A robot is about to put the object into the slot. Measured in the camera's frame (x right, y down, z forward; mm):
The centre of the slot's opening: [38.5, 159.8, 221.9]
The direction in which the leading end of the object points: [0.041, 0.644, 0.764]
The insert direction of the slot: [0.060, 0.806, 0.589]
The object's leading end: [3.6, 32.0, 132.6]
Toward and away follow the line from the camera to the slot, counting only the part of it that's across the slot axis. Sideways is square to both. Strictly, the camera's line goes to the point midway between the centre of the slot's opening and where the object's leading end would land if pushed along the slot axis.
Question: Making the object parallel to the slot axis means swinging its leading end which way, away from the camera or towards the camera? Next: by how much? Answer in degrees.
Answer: towards, 13°
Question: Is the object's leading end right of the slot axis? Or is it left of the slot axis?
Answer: left
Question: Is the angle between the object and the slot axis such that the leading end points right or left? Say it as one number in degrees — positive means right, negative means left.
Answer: -3
